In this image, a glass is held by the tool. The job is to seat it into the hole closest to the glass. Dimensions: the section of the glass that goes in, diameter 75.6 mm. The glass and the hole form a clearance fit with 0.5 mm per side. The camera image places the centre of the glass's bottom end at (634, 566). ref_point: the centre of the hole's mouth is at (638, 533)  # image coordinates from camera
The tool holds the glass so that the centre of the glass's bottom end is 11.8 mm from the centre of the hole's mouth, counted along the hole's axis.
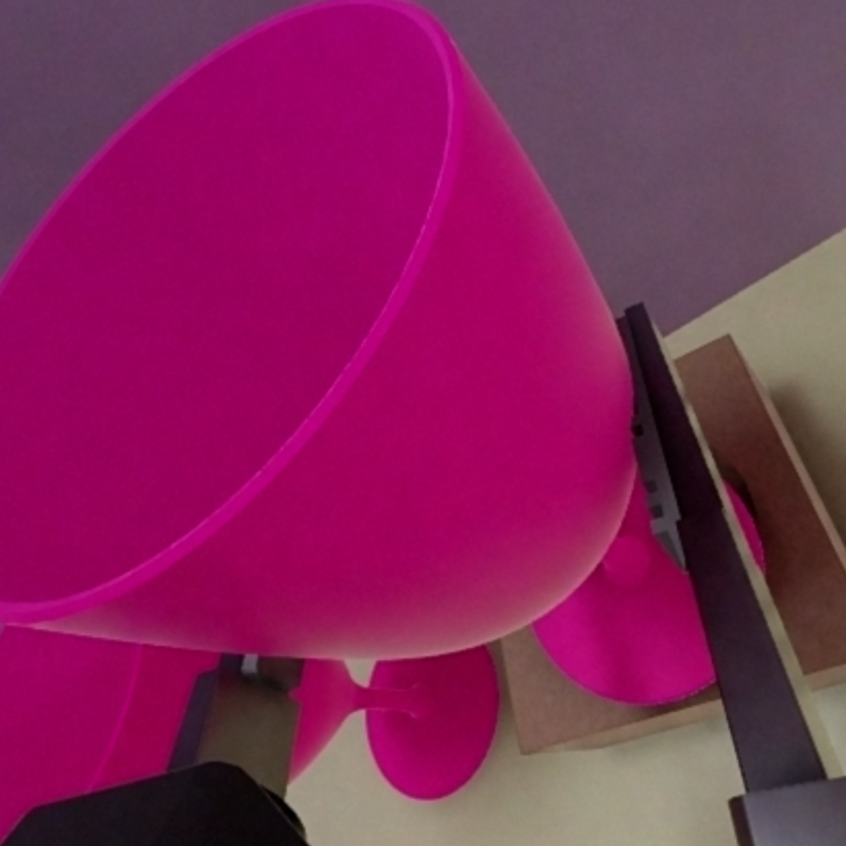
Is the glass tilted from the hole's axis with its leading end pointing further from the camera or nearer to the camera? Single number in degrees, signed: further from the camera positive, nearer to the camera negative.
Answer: 2
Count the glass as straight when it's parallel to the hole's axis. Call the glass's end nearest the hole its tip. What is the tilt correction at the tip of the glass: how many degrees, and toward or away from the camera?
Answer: 2° toward the camera
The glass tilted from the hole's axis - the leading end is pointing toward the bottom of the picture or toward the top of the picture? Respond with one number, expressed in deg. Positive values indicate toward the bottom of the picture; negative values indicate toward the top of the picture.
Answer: 4
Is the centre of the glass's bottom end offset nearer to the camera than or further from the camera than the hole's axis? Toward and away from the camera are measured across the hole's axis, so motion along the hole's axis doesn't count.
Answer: Nearer
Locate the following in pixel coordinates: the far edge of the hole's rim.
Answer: (550, 490)
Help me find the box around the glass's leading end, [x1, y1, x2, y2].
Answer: [524, 450, 764, 704]
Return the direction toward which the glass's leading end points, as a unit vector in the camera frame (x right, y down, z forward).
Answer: [0.47, 0.45, 0.76]
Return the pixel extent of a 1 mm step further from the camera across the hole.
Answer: 2.9
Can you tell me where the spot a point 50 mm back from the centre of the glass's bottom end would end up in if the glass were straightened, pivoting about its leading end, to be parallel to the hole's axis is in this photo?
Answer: (558, 530)
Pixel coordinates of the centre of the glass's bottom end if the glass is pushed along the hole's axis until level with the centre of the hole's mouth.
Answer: (648, 572)
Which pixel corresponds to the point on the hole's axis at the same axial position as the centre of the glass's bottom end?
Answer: (624, 525)
